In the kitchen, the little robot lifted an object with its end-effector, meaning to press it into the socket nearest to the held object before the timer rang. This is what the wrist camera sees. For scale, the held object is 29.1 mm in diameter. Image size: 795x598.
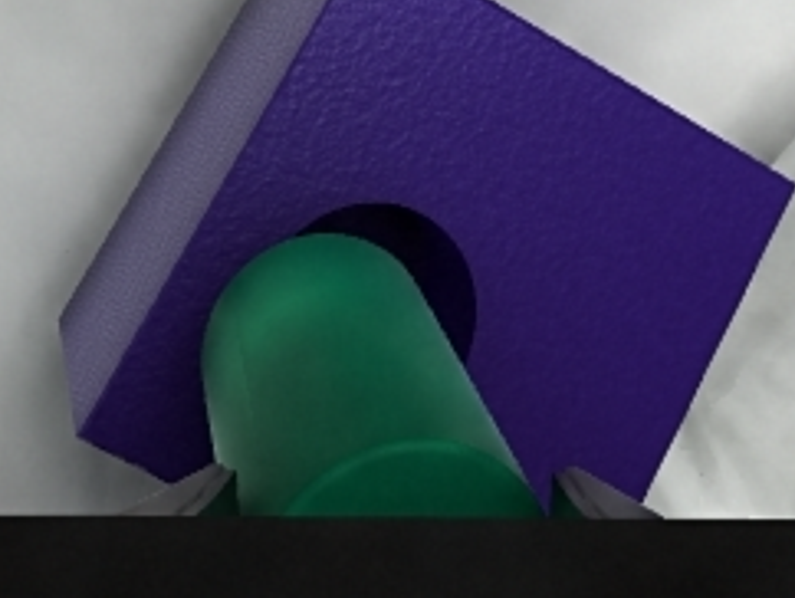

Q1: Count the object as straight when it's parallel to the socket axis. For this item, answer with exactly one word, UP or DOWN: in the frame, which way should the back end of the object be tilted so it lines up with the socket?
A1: UP
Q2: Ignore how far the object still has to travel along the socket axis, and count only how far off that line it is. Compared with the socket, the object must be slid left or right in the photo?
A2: Right
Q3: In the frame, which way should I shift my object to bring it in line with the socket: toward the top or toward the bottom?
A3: top
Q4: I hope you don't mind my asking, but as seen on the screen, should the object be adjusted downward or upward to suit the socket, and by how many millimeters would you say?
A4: Upward, 2.1 mm
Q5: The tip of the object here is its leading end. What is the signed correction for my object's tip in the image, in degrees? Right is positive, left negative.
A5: -4°
